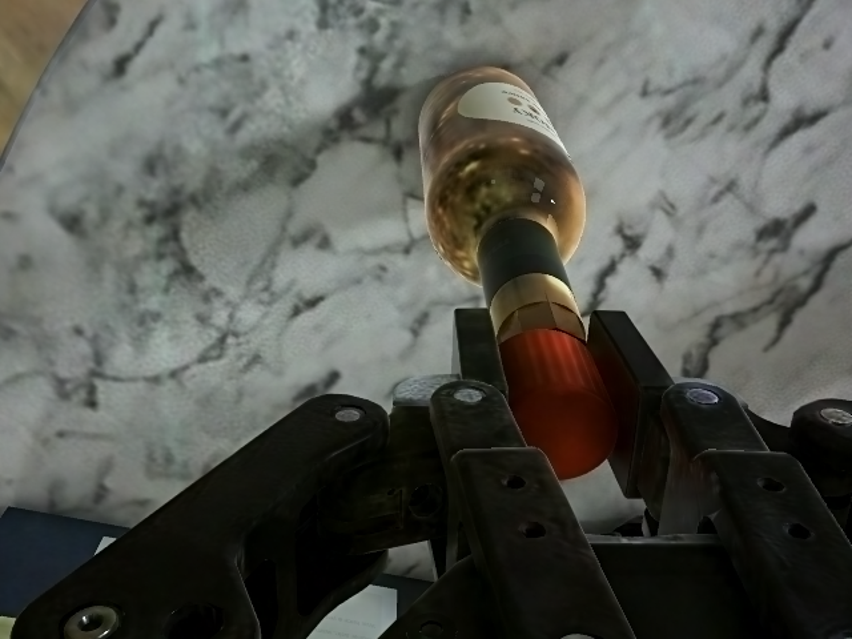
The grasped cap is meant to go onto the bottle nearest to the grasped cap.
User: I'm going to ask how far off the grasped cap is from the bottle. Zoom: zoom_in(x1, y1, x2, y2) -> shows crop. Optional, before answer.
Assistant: zoom_in(380, 230, 630, 480)
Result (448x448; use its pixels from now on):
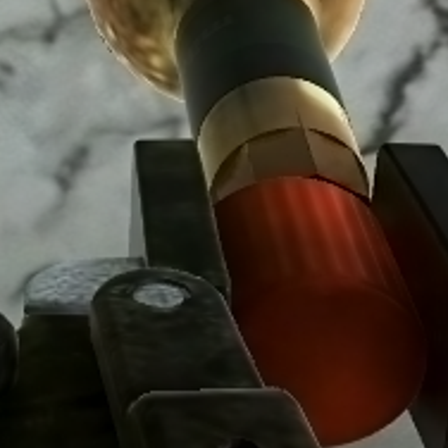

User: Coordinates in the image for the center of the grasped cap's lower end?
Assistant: (285, 260)

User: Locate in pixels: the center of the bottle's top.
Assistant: (303, 242)

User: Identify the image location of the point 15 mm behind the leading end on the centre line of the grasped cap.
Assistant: (308, 344)

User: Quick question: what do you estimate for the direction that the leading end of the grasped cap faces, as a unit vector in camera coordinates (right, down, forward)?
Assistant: [-0.04, -0.53, 0.85]

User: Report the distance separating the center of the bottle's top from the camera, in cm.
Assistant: 17.9 cm

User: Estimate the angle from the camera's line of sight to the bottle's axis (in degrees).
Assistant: 34

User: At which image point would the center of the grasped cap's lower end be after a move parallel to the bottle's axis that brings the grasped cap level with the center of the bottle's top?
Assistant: (274, 216)

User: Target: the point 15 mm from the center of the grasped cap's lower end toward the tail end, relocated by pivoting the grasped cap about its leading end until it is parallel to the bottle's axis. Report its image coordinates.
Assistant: (305, 340)

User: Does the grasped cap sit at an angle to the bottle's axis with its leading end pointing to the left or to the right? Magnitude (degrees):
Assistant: 1° left

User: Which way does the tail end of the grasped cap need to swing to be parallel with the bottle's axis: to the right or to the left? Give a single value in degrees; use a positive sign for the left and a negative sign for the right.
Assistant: 1

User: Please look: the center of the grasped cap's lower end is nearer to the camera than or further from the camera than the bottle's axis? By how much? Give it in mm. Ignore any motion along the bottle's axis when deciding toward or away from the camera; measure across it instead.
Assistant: 4.6 mm nearer

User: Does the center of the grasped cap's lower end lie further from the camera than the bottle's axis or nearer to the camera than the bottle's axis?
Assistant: nearer

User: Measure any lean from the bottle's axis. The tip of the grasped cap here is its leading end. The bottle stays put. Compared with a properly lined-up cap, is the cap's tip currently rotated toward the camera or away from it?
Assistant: The tip is rotated 3° toward the camera.

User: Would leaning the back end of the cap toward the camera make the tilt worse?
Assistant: No
